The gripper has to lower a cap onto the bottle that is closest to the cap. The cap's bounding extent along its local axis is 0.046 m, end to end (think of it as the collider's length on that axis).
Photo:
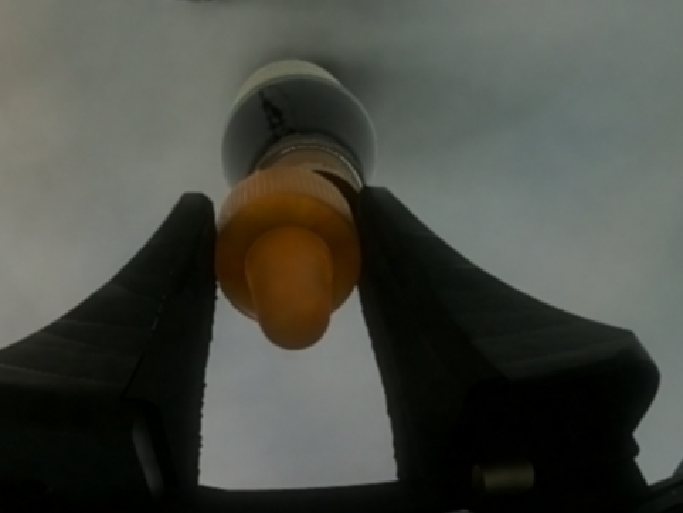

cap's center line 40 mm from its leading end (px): (294, 313)
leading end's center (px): (284, 231)
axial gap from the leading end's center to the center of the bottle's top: 3.9 mm
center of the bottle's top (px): (312, 221)
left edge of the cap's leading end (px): (217, 240)

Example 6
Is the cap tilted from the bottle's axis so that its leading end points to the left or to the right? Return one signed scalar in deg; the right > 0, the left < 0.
-1
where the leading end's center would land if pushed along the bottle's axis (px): (284, 225)

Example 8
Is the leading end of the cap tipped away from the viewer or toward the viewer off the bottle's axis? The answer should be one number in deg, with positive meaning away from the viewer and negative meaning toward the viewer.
1
